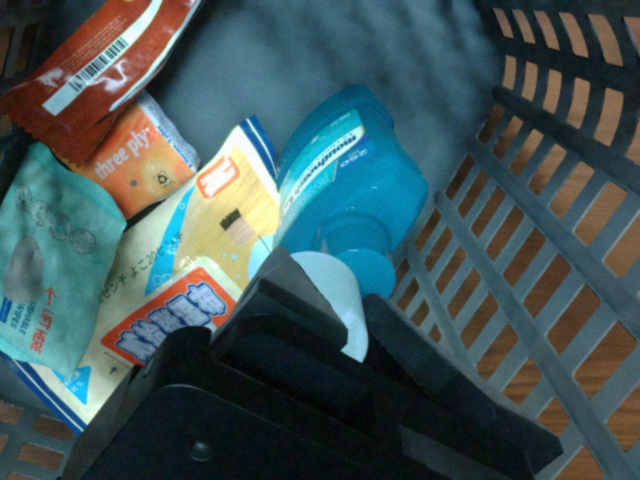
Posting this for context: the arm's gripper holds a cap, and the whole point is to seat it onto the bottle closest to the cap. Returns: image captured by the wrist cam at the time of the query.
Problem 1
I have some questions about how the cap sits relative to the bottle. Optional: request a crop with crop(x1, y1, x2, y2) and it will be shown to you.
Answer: crop(120, 150, 440, 470)
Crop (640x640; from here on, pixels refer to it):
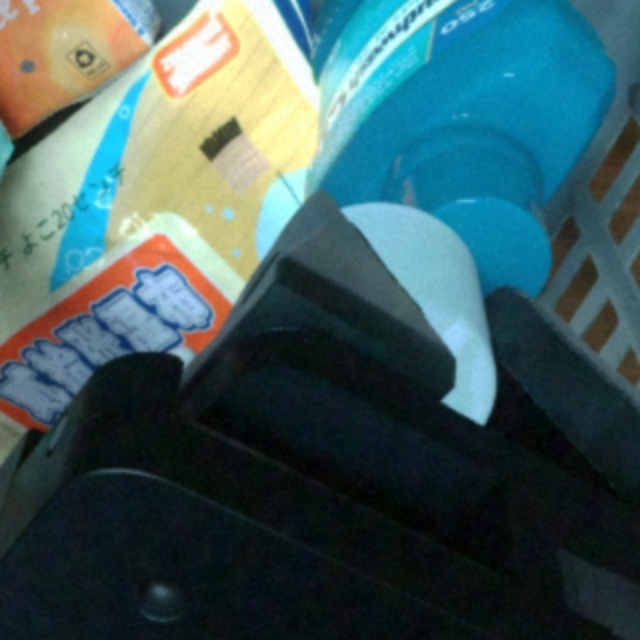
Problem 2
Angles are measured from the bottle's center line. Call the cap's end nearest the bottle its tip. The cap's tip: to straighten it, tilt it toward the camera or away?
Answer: Away, by 4°.
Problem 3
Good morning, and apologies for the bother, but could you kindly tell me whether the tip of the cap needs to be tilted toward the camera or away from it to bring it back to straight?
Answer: Away
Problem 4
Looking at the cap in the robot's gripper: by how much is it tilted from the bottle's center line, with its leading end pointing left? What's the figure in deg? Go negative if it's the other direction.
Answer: -1
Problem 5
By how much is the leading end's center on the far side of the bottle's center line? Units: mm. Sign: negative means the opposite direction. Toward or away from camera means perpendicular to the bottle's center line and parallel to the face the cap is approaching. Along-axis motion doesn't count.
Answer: -4.9
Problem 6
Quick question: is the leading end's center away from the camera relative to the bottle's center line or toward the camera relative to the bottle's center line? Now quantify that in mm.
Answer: toward, 4.9 mm
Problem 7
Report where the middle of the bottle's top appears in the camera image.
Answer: [477, 266]
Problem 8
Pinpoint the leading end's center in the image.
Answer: [376, 287]
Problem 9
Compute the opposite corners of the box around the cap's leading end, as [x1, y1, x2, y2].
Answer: [273, 200, 478, 367]
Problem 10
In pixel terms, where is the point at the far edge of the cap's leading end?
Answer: [388, 366]
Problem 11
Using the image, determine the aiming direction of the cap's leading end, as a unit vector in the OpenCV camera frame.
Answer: [-0.04, -0.51, 0.86]
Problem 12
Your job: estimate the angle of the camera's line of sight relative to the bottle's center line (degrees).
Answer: 31 degrees
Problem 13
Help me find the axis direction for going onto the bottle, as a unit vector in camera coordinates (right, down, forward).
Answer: [-0.04, -0.45, 0.89]
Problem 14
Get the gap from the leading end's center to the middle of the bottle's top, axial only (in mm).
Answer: 10.6 mm
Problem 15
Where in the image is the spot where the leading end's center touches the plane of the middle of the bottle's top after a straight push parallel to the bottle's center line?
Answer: [374, 254]
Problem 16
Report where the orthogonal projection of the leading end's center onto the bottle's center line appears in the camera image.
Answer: [483, 300]
